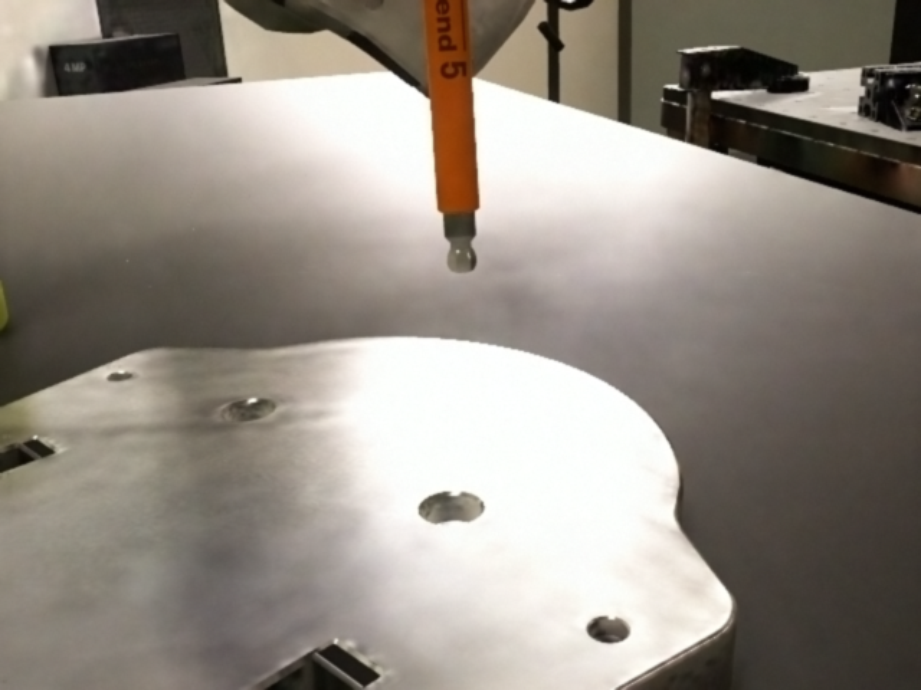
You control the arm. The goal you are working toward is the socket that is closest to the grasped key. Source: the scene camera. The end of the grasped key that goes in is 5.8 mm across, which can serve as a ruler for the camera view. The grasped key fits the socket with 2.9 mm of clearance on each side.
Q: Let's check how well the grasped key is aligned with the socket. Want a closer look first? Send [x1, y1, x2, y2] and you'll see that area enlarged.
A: [240, 0, 800, 560]
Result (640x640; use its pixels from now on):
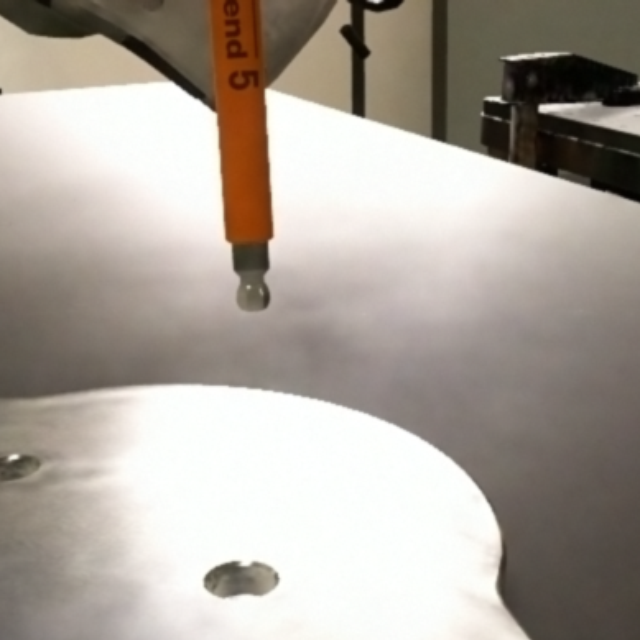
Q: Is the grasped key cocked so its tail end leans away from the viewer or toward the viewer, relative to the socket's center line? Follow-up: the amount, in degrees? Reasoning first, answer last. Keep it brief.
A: If it were straight, the grasped key would be seen about 73° from end-on
It's seen about 78° from end-on
Its tail end leans 78 - 73 = 5° away from the viewer, so its lower end points toward the viewer
So: Away, 5°
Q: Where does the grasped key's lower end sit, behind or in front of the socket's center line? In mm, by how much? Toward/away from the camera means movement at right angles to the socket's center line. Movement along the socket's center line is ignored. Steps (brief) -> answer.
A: Lower end at (253, 309), socket at (241, 579)
Gap along the axis ≈ 46.3 mm
Pushed straight in, it lands at (265, 561)
Its miss has a component of 17.0 px away from the viewer
Scale that way ≈ 2.92 px/mm
Offset = 17.0 / 2.92 = 5.8 mm
So: Behind, 5.8 mm
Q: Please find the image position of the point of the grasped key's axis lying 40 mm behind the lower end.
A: (238, 50)
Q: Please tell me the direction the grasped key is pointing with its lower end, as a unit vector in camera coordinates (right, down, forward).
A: [0.06, 0.96, 0.28]
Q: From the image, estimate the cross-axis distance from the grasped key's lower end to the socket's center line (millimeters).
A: 7.3 mm
